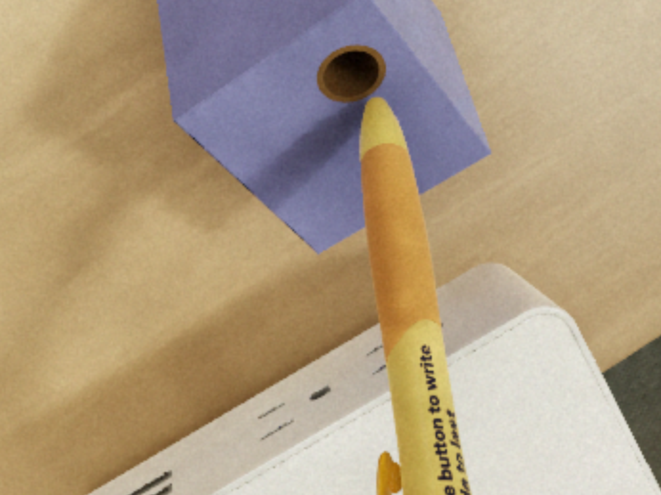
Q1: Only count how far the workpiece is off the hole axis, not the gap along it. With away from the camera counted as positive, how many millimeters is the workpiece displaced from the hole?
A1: 6.4 mm
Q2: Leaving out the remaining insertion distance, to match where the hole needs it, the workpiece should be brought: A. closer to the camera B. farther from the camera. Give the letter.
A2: A
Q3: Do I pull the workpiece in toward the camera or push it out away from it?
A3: Pull it in toward the camera, 6.4 mm.
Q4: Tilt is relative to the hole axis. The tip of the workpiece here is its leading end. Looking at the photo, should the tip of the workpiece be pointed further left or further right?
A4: It should be pointed further left.
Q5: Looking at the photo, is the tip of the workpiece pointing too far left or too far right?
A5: It's pointing too far right.
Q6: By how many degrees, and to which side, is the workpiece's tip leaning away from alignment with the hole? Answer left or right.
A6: 5.0 degrees, right
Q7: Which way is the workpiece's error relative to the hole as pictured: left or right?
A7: Right
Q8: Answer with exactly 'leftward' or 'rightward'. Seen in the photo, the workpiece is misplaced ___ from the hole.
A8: rightward
